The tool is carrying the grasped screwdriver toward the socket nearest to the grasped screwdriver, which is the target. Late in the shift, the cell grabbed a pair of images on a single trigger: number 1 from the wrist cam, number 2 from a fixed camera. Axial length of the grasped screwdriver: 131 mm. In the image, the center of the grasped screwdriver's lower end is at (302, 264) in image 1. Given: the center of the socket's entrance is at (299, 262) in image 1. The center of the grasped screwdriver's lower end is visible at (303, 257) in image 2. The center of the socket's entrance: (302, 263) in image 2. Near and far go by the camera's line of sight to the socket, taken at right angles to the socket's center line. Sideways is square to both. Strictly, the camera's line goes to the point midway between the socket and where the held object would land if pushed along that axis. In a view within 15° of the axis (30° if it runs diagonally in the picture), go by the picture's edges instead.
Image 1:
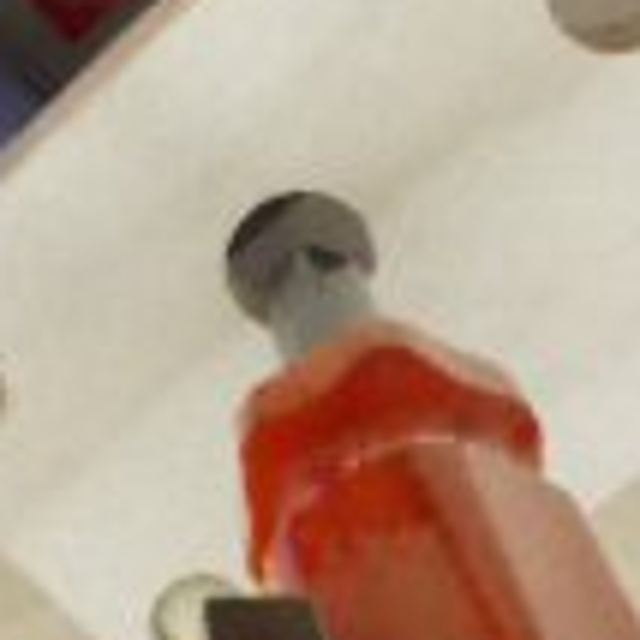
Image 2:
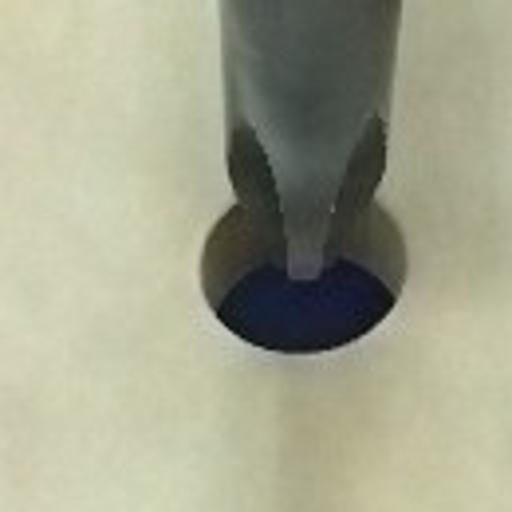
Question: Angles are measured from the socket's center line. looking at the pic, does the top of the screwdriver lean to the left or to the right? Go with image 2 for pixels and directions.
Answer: right

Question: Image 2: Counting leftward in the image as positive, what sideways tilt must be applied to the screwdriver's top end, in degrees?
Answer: 2°

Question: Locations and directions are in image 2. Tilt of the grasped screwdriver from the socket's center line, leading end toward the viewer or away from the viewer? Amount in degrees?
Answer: Away, 2°

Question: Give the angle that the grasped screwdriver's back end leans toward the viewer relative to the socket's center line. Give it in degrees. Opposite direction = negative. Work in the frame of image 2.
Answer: +2
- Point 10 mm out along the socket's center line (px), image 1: (312, 299)
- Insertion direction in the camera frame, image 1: [0.00, -0.48, 0.88]
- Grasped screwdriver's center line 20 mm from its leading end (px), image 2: (308, 68)
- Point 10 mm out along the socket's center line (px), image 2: (297, 175)
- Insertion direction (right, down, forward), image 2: [0.12, 0.38, 0.92]
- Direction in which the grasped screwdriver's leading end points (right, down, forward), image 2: [0.08, 0.36, 0.93]
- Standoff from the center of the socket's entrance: 1.1 mm
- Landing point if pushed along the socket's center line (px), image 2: (303, 266)
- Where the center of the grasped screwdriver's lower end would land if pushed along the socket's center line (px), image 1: (301, 260)
